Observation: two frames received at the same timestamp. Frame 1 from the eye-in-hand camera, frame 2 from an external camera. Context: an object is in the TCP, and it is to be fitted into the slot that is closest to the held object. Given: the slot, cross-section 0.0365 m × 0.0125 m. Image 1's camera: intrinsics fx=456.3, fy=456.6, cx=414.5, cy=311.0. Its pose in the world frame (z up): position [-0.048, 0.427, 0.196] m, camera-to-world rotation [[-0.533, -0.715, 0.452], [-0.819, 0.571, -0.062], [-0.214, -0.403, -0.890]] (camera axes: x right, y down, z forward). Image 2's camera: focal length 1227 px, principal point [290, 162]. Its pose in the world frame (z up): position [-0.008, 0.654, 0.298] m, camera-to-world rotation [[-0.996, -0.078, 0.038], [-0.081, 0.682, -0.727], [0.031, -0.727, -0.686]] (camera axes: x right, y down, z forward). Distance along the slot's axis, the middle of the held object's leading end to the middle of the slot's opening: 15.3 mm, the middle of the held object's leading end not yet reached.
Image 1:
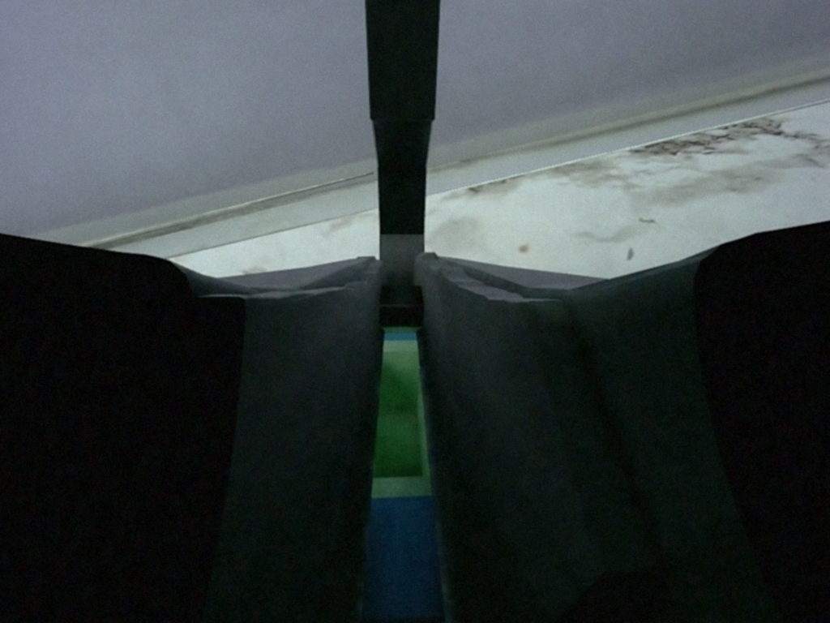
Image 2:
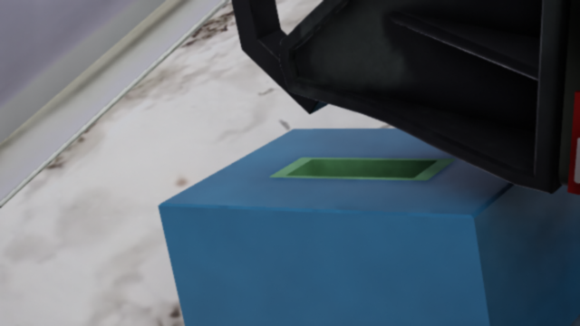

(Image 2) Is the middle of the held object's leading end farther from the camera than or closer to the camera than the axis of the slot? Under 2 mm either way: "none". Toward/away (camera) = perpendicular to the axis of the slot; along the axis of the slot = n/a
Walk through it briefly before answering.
Image 2: leading end at [320, 108], slot at [360, 168]
Image 1: leading end at [402, 332], slot at [399, 406]
Let g be the gap along the axis, d the offset away from image 2's camera, and s the offset to the right in image 2
s ≈ -6.9 mm
In image 2 it looks 16.2 mm out along the axis: 0.96 g + 0.29 d = 16.2
In image 1 it looks 0.1 mm across the axis (right is positive): 0.79 d + 0.61 s = 0.1
Solving: g = 15.2 mm, d = 5.5 mm
=> farther
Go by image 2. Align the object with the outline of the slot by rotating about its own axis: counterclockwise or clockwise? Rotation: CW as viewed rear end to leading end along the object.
counterclockwise
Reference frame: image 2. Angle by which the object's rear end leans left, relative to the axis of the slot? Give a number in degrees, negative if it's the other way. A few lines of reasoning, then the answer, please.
Leading end at [320, 108]
20 mm back along its center line: [305, 29]
If it were straight, that would be at [306, 28]
The difference has a component of 1.0 px left
At about 4.16 px/mm, that's 1.0 / 4.16 = 0.2 mm
Its rear end leans asin(0.2 / 20) = 1° that way, so its leading end points right
=> 1
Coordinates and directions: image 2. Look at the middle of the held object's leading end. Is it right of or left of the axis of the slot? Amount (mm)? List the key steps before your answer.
Leading end at [320, 108], slot at [360, 168]
Gap along the axis ≈ 15.3 mm
Pushed straight in, it lands at [331, 166]
Its miss has a component of 28.2 px left
Scale that way ≈ 4.06 px/mm
Offset = 28.2 / 4.06 = 6.9 mm
=> left, 6.9 mm
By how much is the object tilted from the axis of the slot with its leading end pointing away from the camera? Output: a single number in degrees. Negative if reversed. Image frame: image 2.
1
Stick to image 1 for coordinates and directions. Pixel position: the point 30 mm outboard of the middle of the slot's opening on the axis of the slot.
[402, 307]
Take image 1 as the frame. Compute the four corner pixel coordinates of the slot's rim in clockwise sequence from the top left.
[373, 351], [420, 351], [433, 475], [372, 478]
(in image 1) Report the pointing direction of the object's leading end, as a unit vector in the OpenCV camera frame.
[-0.02, 0.77, 0.64]
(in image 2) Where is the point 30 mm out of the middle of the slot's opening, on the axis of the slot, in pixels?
[339, 49]
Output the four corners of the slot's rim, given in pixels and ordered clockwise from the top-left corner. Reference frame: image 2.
[285, 175], [312, 159], [438, 160], [413, 178]
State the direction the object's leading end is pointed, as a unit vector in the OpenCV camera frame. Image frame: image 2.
[0.19, 0.94, 0.29]
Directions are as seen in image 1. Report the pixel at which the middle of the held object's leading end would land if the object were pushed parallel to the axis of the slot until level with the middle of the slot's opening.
[400, 377]
